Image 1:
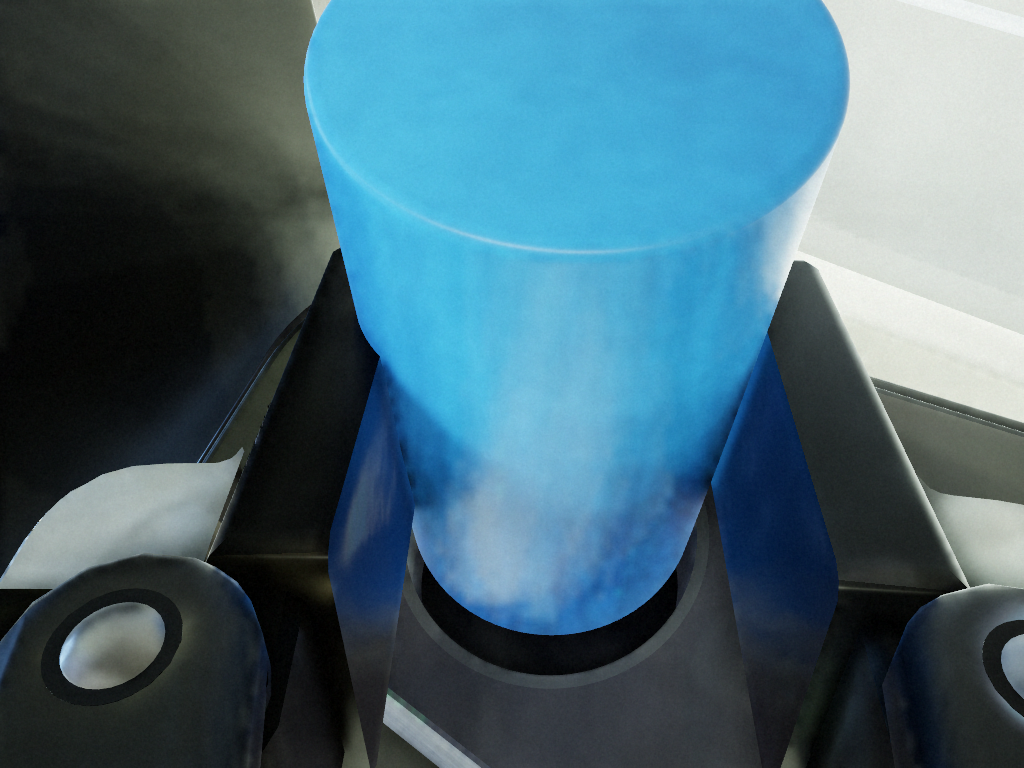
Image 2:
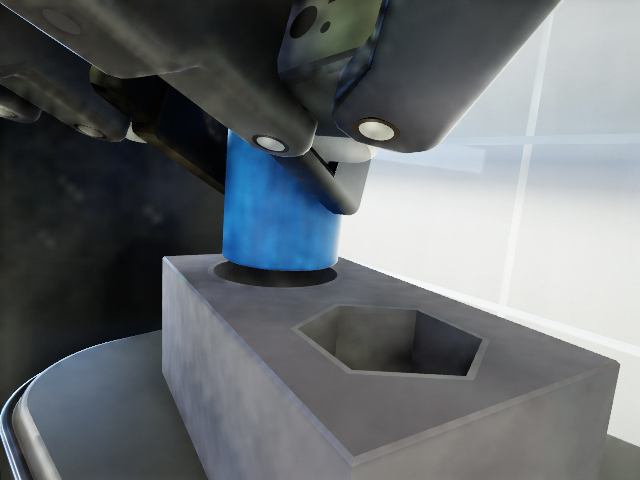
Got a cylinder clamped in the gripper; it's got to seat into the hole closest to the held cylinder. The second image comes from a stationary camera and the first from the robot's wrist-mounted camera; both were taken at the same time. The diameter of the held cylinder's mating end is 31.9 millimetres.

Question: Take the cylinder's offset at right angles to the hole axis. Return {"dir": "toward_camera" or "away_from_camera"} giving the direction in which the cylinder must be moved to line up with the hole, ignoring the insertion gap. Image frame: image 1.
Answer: {"dir": "toward_camera"}
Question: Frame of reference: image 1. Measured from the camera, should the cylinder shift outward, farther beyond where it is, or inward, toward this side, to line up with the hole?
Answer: Inward
